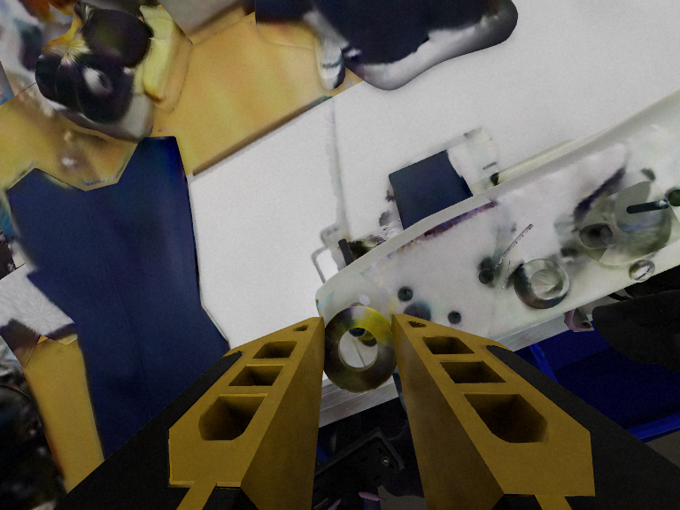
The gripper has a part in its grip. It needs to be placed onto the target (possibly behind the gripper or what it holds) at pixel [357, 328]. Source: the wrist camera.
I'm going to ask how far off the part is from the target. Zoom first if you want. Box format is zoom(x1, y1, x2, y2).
zoom(280, 290, 400, 410)
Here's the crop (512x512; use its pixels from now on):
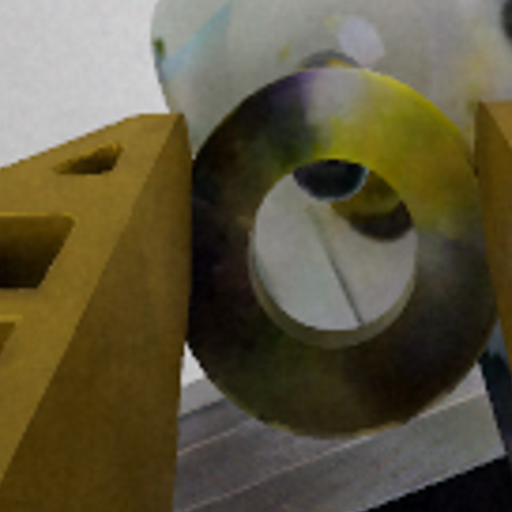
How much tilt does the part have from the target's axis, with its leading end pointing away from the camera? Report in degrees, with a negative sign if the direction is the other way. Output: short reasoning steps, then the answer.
Leading end at (330, 237)
10 mm back along its center line: (330, 263)
If it were straight, that would be at (329, 283)
The difference has a component of 19.0 px toward the camera
At about 10.17 px/mm, that's 19.0 / 10.17 = 1.9 mm
Its tail end leans asin(1.9 / 10) = 11° that way, so its leading end points away from the camera
Final answer: 11
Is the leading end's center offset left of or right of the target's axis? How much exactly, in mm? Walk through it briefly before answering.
Leading end at (330, 237), target at (329, 162)
Gap along the axis ≈ 23.5 mm
Pushed straight on, it lands at (331, 161)
Its miss has a component of 1.9 px right
Scale that way ≈ 7.28 px/mm
Offset = 1.9 / 7.28 = 0.3 mm
Final answer: right, 0.3 mm
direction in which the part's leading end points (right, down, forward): [0.09, 0.19, 0.98]
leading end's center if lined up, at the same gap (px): (327, 239)
